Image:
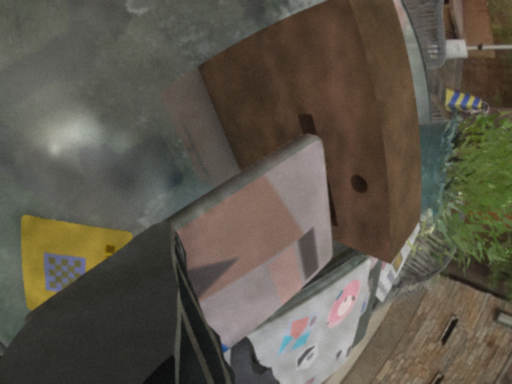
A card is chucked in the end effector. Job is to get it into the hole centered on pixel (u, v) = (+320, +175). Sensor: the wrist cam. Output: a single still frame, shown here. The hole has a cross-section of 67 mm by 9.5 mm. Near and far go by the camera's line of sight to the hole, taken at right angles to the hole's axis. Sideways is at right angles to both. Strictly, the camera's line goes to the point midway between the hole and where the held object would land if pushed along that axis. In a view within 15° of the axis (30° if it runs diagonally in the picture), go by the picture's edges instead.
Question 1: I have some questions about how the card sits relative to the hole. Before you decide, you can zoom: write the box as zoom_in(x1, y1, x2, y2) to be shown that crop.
zoom_in(180, 30, 490, 340)
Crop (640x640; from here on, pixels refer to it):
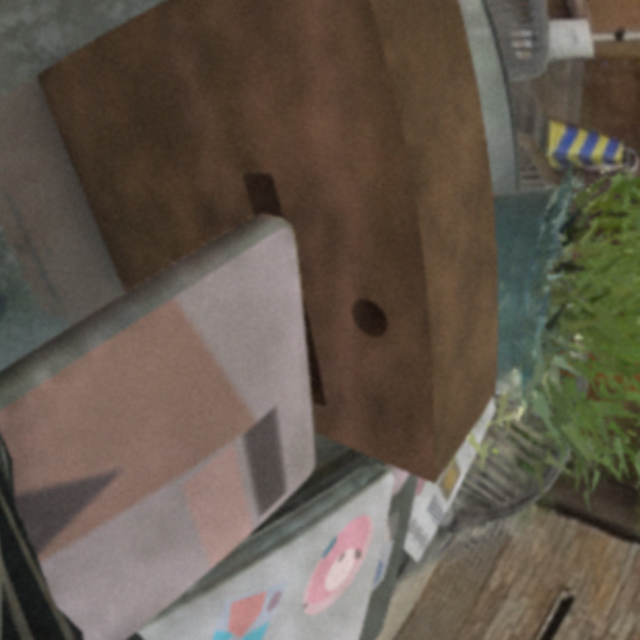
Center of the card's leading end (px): [299, 360]
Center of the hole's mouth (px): [290, 300]
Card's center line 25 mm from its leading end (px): [208, 437]
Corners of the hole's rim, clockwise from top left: [241, 173], [271, 172], [326, 407], [301, 397]
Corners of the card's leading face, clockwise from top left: [265, 210], [295, 217], [318, 467], [297, 455]
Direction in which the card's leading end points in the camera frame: [0.76, -0.51, 0.40]
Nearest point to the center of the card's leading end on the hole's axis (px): [229, 348]
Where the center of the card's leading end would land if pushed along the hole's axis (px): [360, 304]
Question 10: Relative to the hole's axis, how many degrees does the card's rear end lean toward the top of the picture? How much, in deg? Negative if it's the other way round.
0
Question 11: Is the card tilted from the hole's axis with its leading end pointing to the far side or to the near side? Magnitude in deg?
0 degrees
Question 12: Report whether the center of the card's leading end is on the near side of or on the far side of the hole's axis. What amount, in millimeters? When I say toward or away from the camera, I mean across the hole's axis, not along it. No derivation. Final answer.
Near side, 18.8 mm
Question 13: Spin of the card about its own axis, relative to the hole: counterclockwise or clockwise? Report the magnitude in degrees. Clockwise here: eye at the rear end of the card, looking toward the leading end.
Clockwise, 8 degrees
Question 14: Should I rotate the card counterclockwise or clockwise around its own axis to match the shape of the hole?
Counterclockwise
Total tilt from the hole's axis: 0 degrees
